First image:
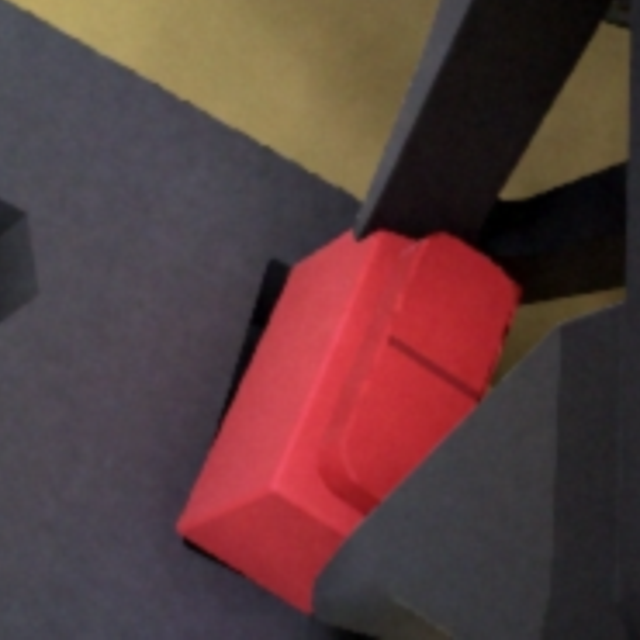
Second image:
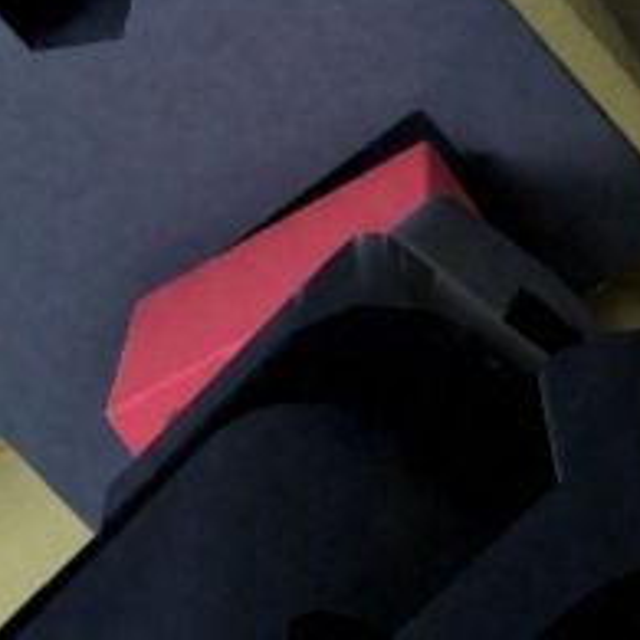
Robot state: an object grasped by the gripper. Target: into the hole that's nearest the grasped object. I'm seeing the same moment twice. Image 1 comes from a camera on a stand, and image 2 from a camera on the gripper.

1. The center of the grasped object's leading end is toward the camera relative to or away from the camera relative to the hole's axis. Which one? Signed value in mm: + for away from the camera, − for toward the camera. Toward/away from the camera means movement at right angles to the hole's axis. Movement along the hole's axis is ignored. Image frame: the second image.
0.4
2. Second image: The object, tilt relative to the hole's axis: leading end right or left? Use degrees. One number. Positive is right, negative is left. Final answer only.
3
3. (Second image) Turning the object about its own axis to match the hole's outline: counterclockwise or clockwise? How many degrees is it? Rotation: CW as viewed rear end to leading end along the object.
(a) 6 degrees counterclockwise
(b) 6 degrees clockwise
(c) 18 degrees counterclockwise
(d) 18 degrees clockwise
a
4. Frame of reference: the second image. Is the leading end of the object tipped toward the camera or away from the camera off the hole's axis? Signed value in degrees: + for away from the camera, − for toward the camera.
1
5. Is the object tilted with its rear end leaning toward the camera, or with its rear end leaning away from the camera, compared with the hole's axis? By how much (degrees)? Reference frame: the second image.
1 degree toward
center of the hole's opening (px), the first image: [297, 429]
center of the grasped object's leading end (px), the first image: [302, 433]
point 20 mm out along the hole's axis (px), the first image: [411, 376]
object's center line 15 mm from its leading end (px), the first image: [380, 394]
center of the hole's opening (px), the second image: [336, 275]
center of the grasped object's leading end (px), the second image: [324, 290]
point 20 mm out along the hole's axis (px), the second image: [338, 394]
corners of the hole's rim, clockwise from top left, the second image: [143, 310], [419, 106], [536, 239], [258, 434]
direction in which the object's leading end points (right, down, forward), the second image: [0.15, -0.26, 0.95]
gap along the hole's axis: 2.0 mm
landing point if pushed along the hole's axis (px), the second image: [324, 279]
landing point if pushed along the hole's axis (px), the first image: [291, 438]
